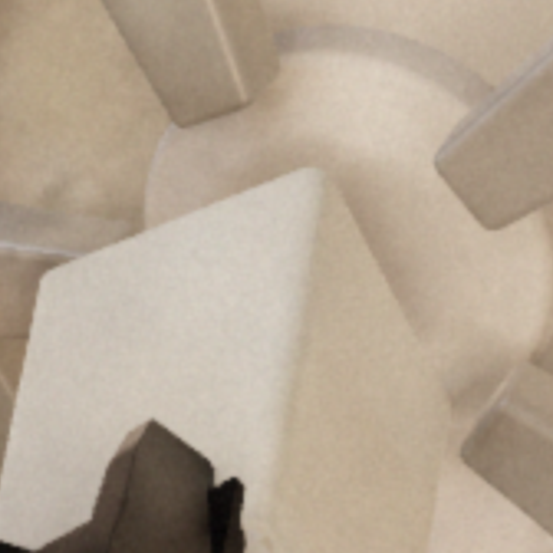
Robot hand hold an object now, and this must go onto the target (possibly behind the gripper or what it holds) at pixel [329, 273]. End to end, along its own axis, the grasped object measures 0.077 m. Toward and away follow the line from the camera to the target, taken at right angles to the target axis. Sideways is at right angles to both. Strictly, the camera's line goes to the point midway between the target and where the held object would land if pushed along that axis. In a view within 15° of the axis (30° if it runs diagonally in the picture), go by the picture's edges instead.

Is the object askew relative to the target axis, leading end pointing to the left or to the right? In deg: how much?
left, 14.8°
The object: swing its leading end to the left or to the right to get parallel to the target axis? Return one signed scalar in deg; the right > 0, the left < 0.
+14.8
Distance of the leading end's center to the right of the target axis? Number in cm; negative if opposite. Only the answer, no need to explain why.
-0.25
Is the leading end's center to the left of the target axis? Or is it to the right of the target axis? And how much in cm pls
left, 0.25 cm
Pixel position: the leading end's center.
[247, 345]
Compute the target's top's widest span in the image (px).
320 px
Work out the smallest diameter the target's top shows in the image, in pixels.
266 px
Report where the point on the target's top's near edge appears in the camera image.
[414, 158]
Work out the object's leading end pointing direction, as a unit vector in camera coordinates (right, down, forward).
[0.14, -0.65, 0.75]
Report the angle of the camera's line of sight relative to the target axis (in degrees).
34.0°
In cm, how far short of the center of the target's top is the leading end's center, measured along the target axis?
1.87 cm
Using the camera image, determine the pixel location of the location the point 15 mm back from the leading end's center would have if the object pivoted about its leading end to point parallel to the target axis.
[193, 417]
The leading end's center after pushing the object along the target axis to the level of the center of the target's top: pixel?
[307, 263]
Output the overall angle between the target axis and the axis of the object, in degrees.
15.7°
